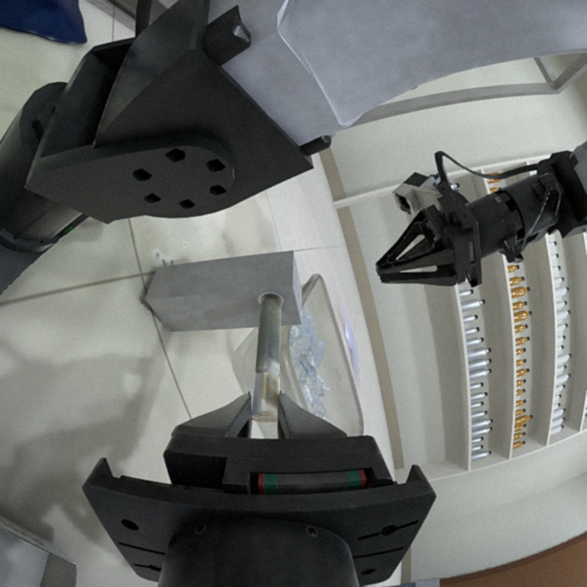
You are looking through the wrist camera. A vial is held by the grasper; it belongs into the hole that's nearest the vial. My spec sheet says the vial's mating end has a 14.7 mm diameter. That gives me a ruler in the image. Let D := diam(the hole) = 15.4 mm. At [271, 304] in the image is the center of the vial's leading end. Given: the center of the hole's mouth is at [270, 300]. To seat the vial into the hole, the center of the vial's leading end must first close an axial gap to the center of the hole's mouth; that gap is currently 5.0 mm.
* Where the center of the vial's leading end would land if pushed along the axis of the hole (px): [271, 298]
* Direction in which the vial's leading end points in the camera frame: [0.00, -0.75, 0.66]
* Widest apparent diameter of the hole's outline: 21 px
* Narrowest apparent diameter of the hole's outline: 13 px
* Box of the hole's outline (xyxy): [260, 293, 281, 306]
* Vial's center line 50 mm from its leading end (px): [267, 368]
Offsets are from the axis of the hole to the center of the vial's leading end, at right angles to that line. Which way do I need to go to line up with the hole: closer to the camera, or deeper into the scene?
Deeper into the scene.
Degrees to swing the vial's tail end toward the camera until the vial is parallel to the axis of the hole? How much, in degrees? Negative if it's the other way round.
-2
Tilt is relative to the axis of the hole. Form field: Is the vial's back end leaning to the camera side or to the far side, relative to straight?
The back end leans 2° to the camera side.
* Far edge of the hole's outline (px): [270, 306]
